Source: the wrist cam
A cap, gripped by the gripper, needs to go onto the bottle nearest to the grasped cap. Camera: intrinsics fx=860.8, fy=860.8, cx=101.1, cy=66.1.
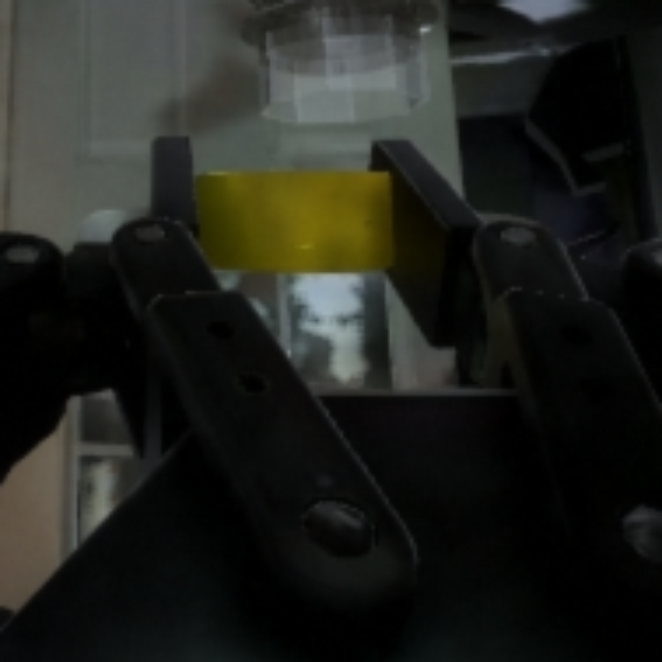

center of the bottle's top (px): (342, 108)
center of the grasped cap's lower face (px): (290, 174)
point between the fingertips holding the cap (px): (276, 178)
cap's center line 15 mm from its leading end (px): (293, 259)
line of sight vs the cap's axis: 88°
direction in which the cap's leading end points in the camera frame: [0.00, -0.99, 0.16]
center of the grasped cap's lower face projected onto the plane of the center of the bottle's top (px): (286, 116)

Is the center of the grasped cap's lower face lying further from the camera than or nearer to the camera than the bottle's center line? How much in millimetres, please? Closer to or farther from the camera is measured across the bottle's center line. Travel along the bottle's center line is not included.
Can't tell exactly from this view: somewhere between 5.0 mm nearer and 7.0 mm further. A closer look or another angle would help.

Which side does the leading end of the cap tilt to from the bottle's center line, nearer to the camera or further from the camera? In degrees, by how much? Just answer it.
nearer, 6°

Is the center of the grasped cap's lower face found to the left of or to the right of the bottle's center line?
left

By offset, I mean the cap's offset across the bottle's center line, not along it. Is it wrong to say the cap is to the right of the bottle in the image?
Yes
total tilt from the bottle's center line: 6°
